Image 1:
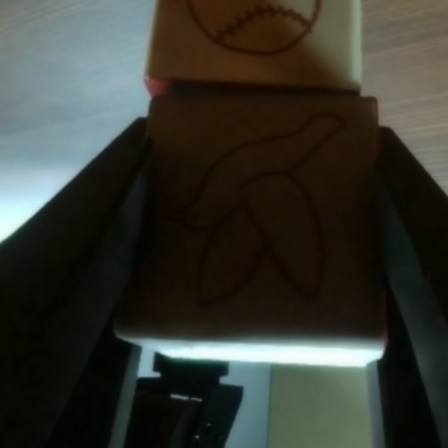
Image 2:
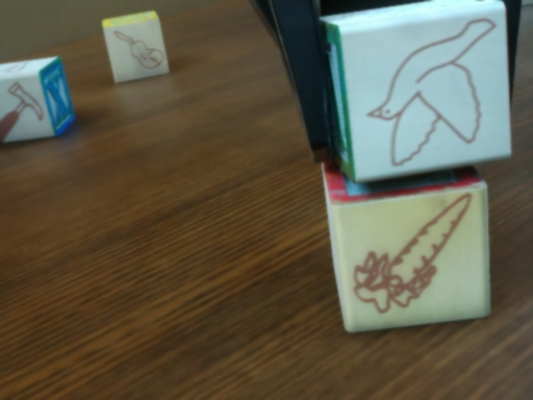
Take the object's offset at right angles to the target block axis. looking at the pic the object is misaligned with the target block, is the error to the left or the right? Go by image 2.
to the right
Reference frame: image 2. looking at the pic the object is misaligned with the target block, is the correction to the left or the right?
to the left
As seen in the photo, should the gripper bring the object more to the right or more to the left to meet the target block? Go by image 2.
It should bring it more to the left.
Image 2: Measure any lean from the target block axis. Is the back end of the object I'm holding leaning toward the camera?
No.
